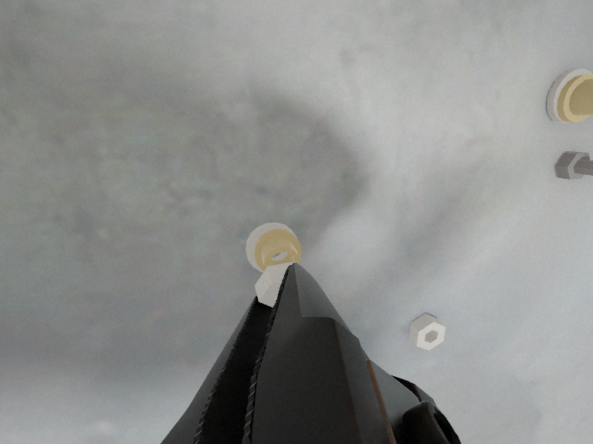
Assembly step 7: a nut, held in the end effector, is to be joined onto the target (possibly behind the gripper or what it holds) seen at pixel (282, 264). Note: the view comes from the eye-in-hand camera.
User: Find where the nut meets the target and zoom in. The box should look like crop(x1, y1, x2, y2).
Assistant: crop(230, 230, 340, 340)
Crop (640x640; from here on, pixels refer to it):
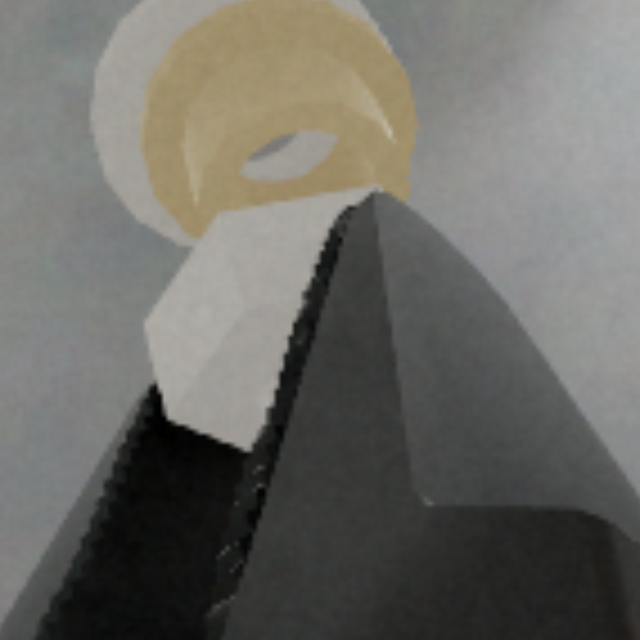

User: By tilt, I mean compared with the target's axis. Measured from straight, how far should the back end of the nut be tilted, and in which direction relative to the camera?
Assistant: 19.2°, toward the camera

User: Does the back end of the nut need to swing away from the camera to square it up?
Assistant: No

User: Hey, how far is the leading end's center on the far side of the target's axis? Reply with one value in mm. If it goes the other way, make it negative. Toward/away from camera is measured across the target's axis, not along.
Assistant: 0
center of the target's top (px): x=304, y=199
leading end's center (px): x=298, y=293
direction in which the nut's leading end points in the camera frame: [-0.27, -0.59, 0.76]
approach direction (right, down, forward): [-0.21, -0.32, 0.93]
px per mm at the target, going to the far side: 19.0
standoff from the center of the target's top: 8 mm
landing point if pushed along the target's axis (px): x=269, y=202
